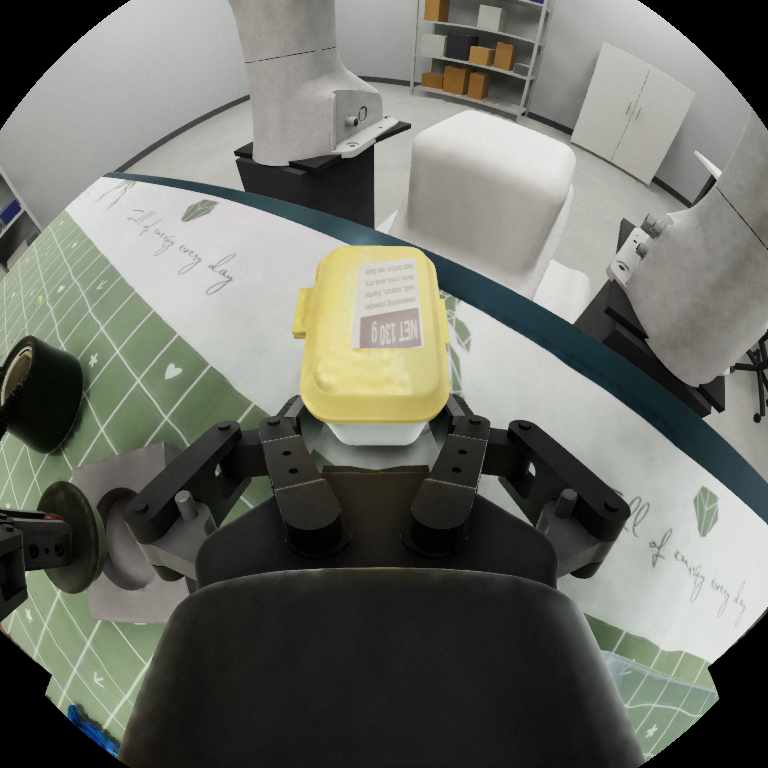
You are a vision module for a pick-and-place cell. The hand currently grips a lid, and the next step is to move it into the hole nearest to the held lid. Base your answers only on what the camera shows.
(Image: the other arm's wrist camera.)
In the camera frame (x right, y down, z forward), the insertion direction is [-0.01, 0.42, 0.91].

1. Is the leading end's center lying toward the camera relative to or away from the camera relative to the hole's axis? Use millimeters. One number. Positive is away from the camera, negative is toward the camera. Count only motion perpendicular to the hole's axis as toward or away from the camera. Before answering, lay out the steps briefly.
Leading end at (79, 538), hole at (122, 538)
Gap along the axis ≈ 27.9 mm
Pushed straight in, it lands at (112, 541)
Its miss has a component of 10.5 px away from the camera
Scale that way ≈ 1.05 px/mm
Offset = 10.5 / 1.05 = 10.0 mm
So: 10.0
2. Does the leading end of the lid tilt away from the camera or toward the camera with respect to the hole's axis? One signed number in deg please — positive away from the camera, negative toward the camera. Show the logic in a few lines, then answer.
Leading end at (79, 538)
10 mm back along its center line: (66, 537)
If it were straight, that would be at (65, 537)
The difference has a component of 0.4 px toward the camera
At about 0.97 px/mm, that's 0.4 / 0.97 = 0.4 mm
Its back end leans asin(0.4 / 10) = 2° that way, so its leading end points away from the camera
So: 2
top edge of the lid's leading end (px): (77, 494)
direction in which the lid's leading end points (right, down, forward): [-0.06, 0.43, 0.90]
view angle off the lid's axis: 50°
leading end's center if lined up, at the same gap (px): (89, 536)
